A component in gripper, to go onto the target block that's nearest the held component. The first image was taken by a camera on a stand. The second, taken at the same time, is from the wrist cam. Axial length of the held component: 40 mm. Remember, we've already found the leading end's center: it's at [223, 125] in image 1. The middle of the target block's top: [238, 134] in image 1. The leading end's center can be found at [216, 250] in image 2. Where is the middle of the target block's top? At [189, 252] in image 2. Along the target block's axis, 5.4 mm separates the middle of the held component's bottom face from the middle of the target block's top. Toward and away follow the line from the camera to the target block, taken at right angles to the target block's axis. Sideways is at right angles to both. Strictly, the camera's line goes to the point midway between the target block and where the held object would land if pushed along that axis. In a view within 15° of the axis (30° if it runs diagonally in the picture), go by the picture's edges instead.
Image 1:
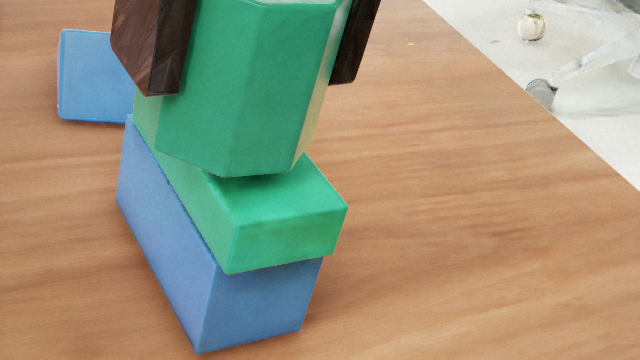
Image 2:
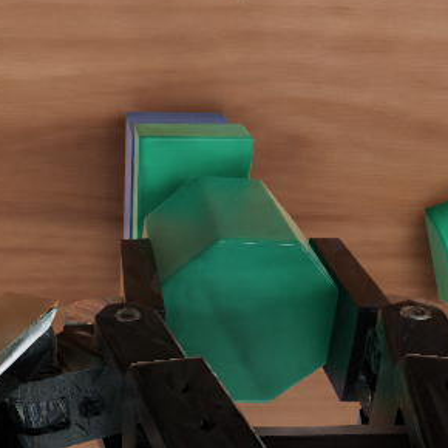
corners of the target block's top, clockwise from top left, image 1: [136, 70], [238, 64], [351, 206], [237, 225]
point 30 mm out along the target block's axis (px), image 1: [263, 22]
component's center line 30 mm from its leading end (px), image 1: [250, 6]
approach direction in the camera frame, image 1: [-0.24, 0.79, 0.57]
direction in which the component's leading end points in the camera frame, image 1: [-0.25, 0.79, 0.56]
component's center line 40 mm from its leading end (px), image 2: [245, 326]
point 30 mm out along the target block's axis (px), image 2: [205, 305]
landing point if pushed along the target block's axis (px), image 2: [213, 242]
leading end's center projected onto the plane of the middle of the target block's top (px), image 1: [219, 144]
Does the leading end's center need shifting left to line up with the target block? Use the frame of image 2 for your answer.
yes
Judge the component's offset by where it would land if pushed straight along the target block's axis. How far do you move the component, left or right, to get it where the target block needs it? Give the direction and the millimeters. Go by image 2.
6.8 mm left
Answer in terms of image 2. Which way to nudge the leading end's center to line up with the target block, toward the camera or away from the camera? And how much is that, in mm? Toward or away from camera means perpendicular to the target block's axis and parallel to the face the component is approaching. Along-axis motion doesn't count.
away, 0.5 mm
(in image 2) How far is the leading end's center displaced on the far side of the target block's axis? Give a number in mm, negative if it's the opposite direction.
-0.5
